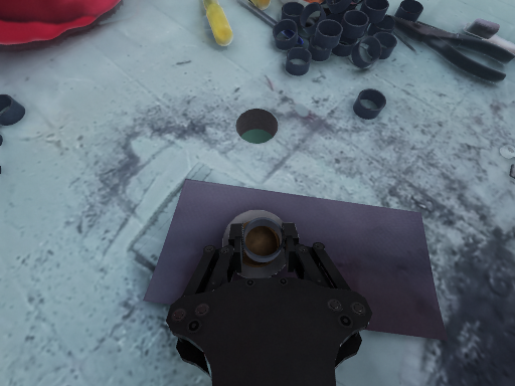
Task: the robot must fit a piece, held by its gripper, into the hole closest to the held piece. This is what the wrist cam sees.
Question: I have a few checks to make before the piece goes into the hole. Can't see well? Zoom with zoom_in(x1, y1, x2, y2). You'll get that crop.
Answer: zoom_in(210, 190, 320, 300)
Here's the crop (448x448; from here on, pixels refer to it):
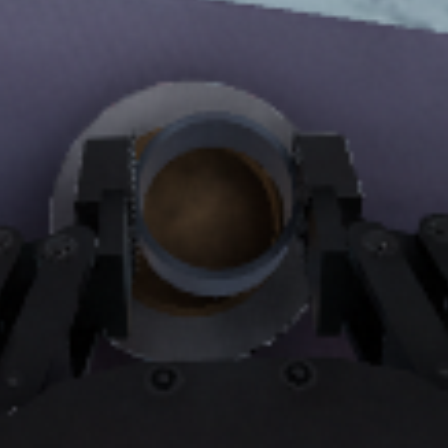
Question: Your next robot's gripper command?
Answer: Tilt the piece's upper end 6.2° down in the image, pivoting on its lower end. Shift the piece 4 mm left. Then slide it straight in.
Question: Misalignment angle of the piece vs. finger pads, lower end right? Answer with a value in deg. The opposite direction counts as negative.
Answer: 0.1
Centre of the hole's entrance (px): (191, 216)
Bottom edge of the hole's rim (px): (191, 307)
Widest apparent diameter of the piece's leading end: 160 px
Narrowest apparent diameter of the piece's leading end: 156 px
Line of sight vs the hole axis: 8.9°
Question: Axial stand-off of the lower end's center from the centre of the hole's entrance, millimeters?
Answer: Can't tell exactly when looking along the axis: about 0 to 7 mm. A side view would settle it.
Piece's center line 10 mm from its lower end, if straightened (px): (215, 205)
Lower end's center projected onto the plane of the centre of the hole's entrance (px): (213, 217)
